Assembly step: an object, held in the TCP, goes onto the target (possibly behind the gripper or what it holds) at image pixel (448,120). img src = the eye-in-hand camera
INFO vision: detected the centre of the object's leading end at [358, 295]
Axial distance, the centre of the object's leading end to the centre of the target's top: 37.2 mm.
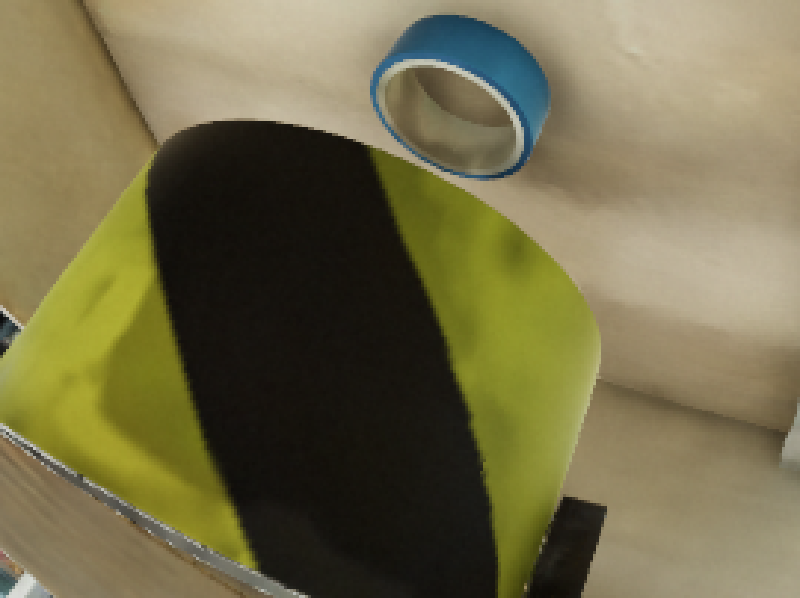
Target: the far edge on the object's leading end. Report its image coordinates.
[317, 363]
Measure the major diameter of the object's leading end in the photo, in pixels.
492
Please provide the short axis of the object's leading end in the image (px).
225
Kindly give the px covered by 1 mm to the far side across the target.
3.1
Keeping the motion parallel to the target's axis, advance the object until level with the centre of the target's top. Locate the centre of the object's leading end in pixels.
[446, 146]
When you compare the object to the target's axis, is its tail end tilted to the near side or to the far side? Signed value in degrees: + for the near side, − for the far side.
4
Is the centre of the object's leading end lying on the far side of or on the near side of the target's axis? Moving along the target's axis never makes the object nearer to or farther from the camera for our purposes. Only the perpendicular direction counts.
Far side
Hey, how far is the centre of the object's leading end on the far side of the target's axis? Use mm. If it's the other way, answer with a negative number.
8.0
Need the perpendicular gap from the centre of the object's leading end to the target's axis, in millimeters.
8.2
